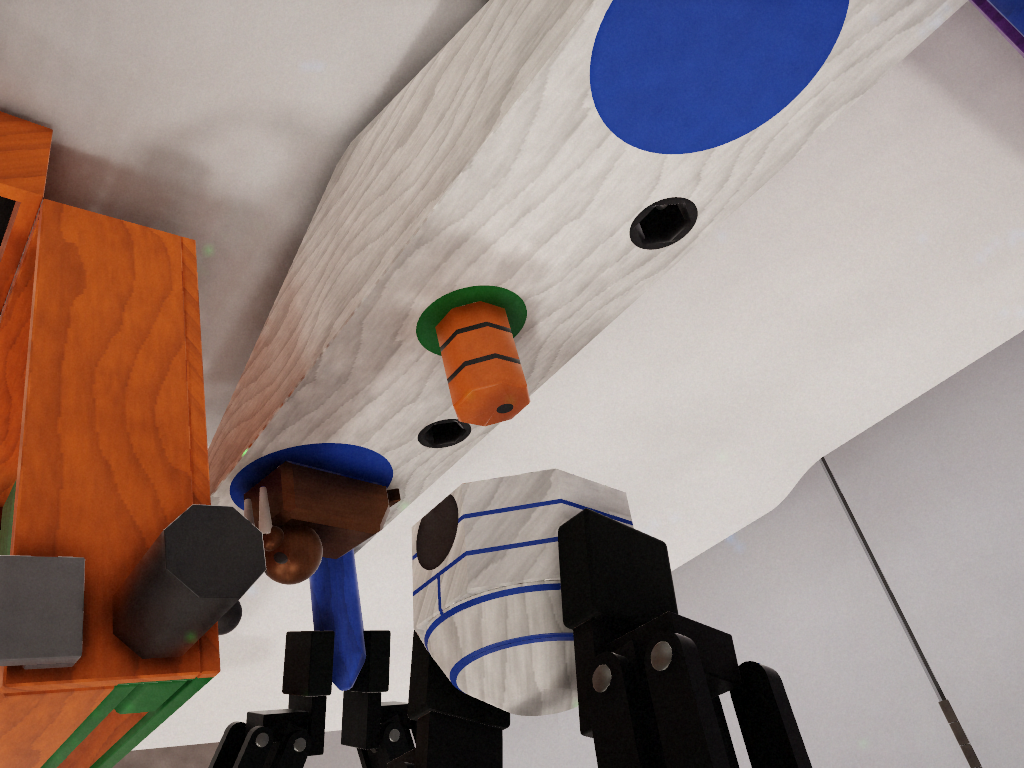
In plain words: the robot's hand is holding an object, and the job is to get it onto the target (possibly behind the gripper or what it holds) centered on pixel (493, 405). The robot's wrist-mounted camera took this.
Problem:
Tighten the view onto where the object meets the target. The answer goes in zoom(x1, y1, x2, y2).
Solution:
zoom(300, 208, 860, 768)
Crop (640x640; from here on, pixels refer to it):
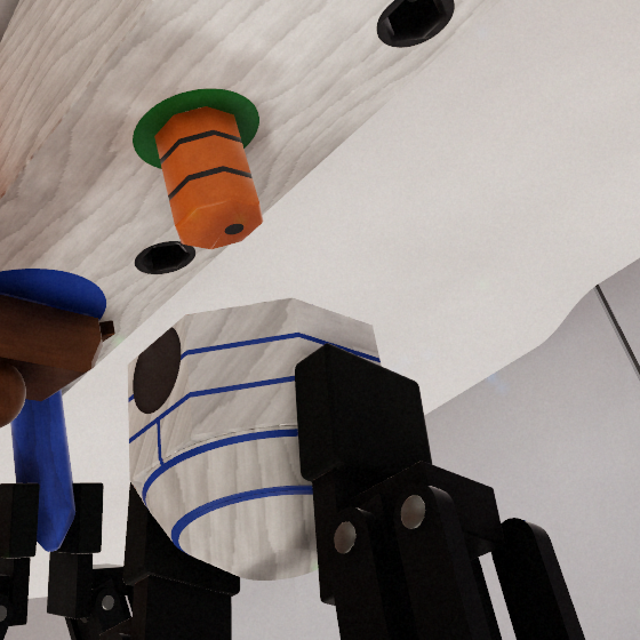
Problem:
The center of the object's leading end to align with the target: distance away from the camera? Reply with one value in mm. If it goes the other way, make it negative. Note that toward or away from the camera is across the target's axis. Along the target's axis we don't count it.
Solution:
-2.2
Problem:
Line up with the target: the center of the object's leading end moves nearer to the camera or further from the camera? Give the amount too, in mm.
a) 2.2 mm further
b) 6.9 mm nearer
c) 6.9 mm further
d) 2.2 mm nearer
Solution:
d
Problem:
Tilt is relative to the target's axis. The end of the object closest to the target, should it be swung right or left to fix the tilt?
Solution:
It should be swung left.
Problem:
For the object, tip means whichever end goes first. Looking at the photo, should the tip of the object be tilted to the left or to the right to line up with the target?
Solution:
To the left.
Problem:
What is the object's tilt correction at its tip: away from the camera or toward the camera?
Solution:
The tip needs 7° toward the camera.
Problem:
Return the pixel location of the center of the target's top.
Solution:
(221, 226)
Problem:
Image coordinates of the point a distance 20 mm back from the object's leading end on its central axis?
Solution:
(270, 489)
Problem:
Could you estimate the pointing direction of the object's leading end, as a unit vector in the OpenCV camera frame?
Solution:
[-0.10, -0.77, 0.63]
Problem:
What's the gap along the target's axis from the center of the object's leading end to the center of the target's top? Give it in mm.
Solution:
25.9 mm
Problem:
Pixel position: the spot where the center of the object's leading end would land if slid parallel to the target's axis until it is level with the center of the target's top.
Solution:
(221, 233)
